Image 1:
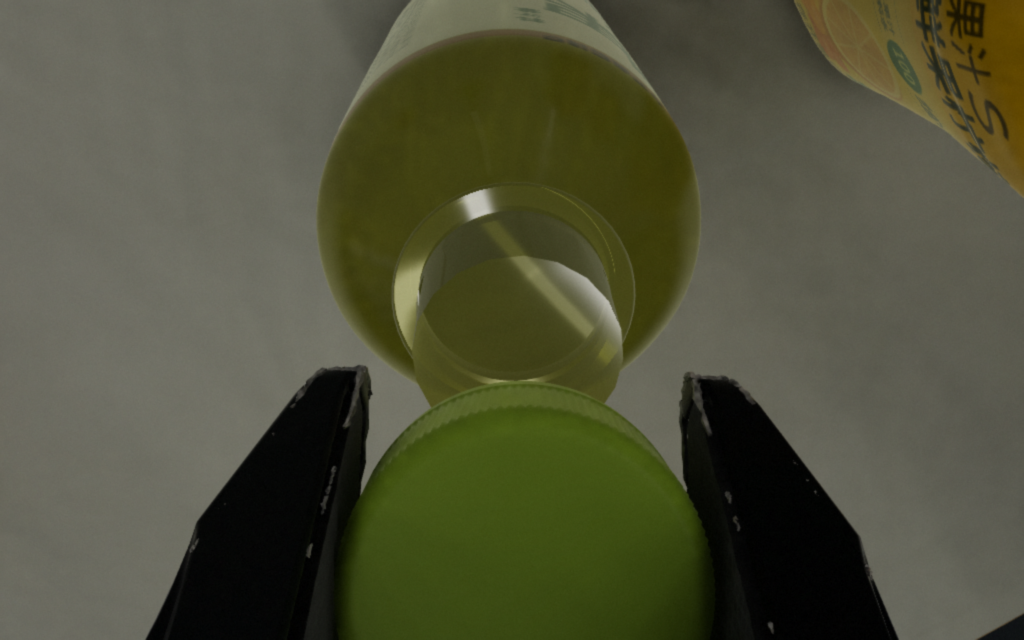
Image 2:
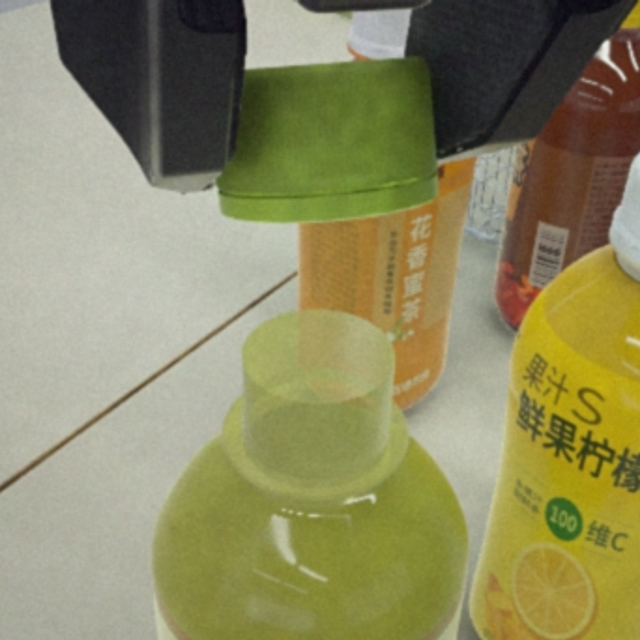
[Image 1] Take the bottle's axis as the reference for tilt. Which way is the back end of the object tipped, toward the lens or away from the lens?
Toward the lens
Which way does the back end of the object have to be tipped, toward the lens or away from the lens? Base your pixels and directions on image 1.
Away from the lens
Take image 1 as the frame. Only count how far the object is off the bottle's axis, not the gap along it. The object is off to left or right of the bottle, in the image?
Left
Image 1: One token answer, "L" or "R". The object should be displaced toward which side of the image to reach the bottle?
R
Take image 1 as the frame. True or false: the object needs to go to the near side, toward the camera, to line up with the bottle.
True
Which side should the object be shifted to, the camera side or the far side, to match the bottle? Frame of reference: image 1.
The camera side, 4.6 mm.
